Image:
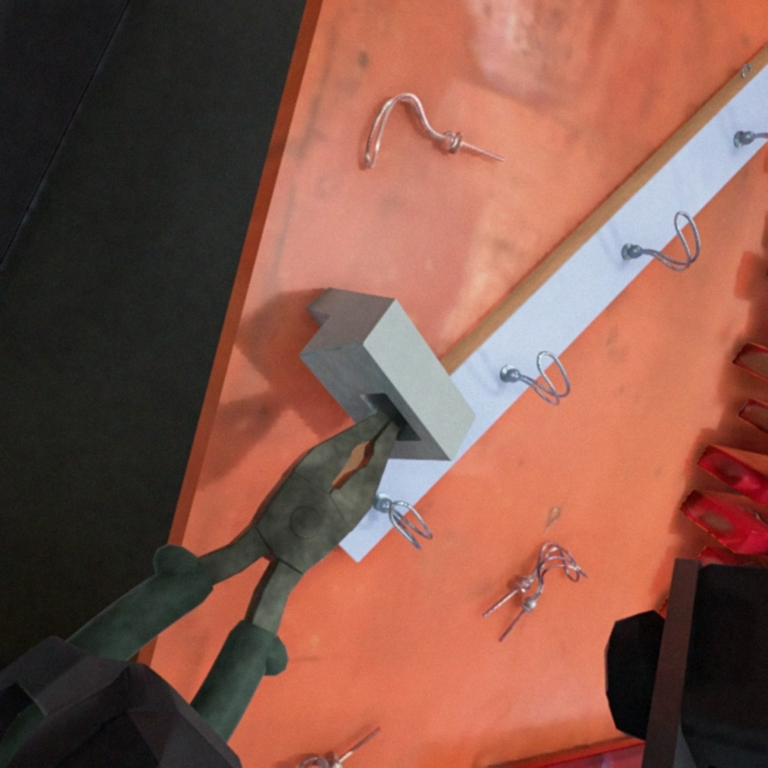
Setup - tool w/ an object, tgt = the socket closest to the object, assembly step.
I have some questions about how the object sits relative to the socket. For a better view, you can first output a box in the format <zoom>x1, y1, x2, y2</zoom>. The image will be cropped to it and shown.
<zoom>210, 310, 470, 570</zoom>
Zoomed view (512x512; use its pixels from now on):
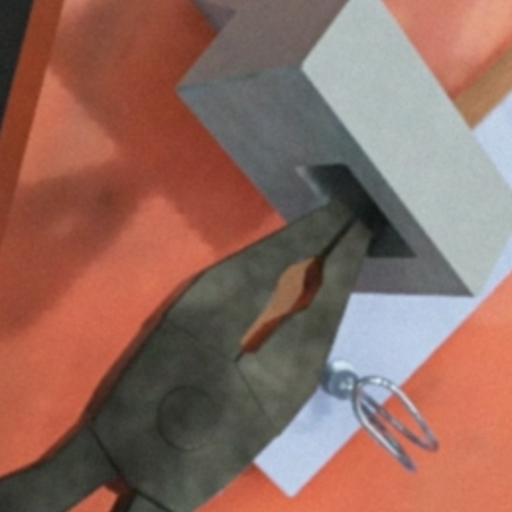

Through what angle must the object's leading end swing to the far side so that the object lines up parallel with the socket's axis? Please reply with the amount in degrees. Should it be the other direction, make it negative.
-1

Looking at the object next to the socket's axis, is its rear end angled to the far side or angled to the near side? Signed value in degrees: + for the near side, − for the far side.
1

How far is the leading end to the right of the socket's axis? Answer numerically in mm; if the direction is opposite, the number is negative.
0

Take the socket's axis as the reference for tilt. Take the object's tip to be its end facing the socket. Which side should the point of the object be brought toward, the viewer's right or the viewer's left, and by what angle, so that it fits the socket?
The viewer's left, 8°

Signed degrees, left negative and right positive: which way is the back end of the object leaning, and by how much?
-8°

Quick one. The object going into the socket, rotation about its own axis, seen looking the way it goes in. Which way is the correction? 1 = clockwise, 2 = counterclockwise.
1

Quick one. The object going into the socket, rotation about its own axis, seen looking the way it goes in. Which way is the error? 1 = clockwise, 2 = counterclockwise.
2
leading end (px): (350, 217)
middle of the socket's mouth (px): (356, 212)
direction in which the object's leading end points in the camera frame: [0.57, -0.62, 0.54]
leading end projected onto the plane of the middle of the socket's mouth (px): (354, 211)
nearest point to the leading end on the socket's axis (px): (352, 219)
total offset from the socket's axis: 0 mm
